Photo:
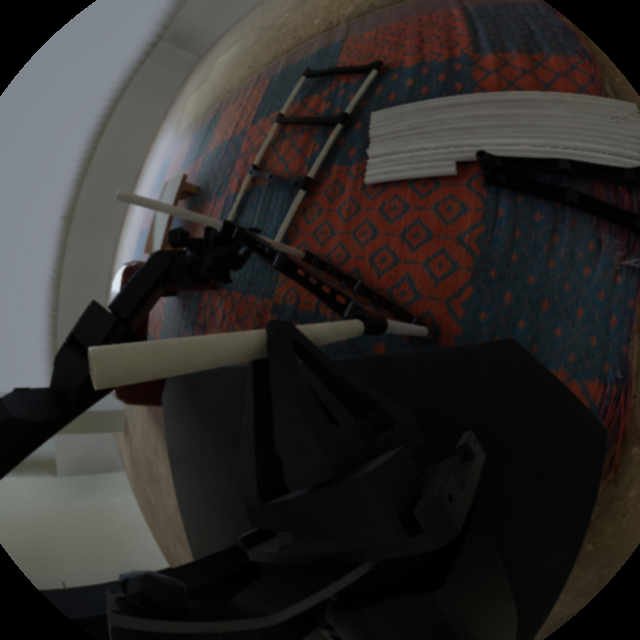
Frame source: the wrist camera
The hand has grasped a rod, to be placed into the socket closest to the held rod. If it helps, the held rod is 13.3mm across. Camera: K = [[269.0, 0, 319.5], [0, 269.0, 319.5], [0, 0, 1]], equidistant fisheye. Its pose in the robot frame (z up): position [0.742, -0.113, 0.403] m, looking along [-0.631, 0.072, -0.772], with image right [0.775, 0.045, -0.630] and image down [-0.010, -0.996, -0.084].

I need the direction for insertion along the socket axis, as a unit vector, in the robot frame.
[0.00, 0.00, -1.00]
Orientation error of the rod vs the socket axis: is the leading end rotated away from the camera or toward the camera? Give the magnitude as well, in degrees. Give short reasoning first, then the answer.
Leading end at (356, 327)
50 mm back along its center line: (321, 334)
If it were straight, that would be at (315, 323)
The difference has a component of 6.7 px toward the camera
At about 1.24 px/mm, that's 6.7 / 1.24 = 5.4 mm
Its back end leans asin(5.4 / 50) = 6° that way, so its leading end points away from the camera
Final answer: Away, 6°
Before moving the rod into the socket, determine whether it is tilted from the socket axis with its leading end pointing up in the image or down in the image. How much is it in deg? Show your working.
Leading end at (356, 327)
50 mm back along its center line: (321, 334)
If it were straight, that would be at (315, 323)
The difference has a component of 9.9 px down in the image
At about 1.61 px/mm, that's 9.9 / 1.61 = 6.1 mm
Its back end leans asin(6.1 / 50) = 7° that way, so its leading end points up in the image
Final answer: Up, 7°
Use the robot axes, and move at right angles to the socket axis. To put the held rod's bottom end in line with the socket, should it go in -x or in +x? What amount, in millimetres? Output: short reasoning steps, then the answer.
Move down in the image ≈ -4.6 mm, along [-0.11, -0.99, 0.00]
Move away from the camera ≈ 2.4 mm, along [-0.99, 0.11, 0.00]
x: -4.6 × -0.11 + 2.4 × -0.99 = -1.9 mm
Final answer: -x, 1.9 mm
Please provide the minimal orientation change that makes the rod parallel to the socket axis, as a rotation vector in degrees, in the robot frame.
[-8, -5, 0]
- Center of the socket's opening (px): (358, 322)
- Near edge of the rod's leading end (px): (364, 328)
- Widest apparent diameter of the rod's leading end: 17 px
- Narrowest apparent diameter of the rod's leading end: 15 px
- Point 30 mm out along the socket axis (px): (337, 319)
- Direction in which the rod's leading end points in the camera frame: [0.55, -0.05, 0.83]
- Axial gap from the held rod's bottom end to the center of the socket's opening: 6.3 mm
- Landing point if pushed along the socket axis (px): (360, 328)
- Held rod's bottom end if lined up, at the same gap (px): (354, 321)
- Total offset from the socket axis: 5.2 mm
